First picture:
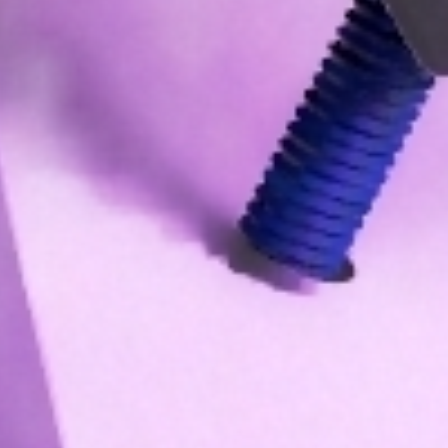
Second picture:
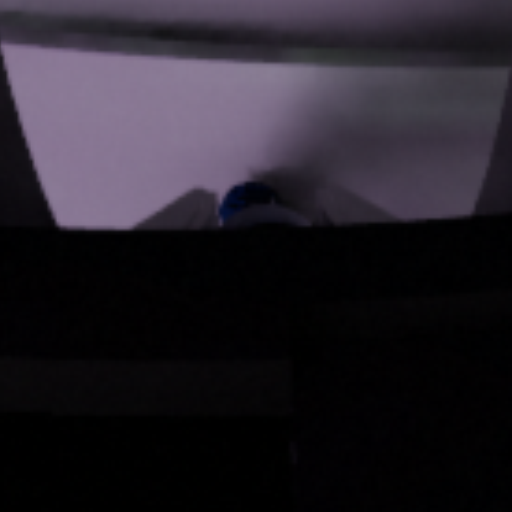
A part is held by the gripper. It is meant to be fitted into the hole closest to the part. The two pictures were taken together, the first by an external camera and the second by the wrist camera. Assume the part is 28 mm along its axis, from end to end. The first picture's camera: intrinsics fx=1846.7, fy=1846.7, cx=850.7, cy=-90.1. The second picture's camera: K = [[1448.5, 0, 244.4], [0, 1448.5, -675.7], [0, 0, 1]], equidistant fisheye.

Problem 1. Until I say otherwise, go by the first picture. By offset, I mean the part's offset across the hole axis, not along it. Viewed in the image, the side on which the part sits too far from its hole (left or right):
Left

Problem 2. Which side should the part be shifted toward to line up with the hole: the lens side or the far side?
the far side

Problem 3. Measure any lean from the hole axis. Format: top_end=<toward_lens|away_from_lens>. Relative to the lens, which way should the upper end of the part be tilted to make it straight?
top_end=toward_lens

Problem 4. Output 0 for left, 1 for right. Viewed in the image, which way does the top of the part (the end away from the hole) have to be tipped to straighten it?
1
